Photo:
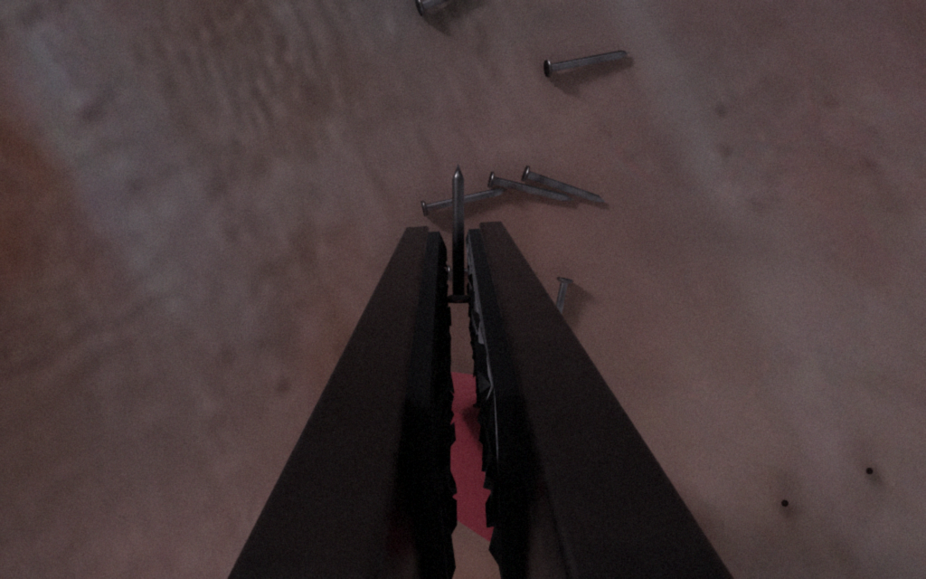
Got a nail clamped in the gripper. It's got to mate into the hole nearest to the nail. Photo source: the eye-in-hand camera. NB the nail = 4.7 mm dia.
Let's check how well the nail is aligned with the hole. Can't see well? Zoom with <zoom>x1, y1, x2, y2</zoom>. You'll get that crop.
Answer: <zoom>250, 110, 700, 560</zoom>
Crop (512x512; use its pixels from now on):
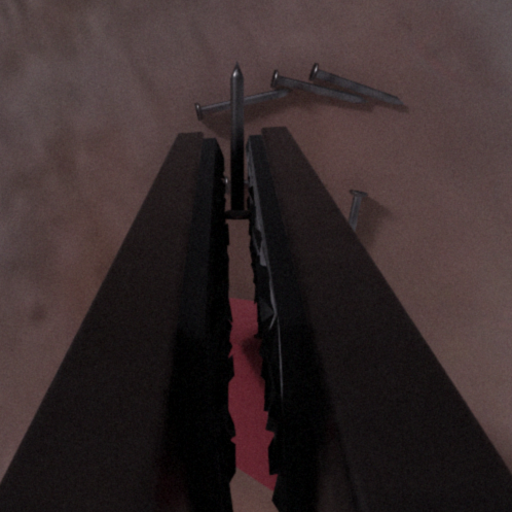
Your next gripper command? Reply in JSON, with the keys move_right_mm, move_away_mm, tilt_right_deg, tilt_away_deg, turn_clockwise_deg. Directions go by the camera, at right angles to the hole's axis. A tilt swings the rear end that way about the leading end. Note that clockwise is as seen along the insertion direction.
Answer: {"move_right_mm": 2.6, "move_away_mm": 3.1, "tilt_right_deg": -8, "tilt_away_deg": 5, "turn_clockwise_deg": 0}
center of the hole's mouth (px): (270, 334)
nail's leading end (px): (237, 217)
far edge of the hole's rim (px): (269, 330)
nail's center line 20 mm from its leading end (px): (237, 88)
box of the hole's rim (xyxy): [253, 329, 287, 339]
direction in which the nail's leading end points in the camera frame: [0.00, 1.00, 0.09]
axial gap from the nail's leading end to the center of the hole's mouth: 1.95 cm
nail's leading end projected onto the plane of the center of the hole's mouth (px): (255, 341)
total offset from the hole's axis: 0.40 cm
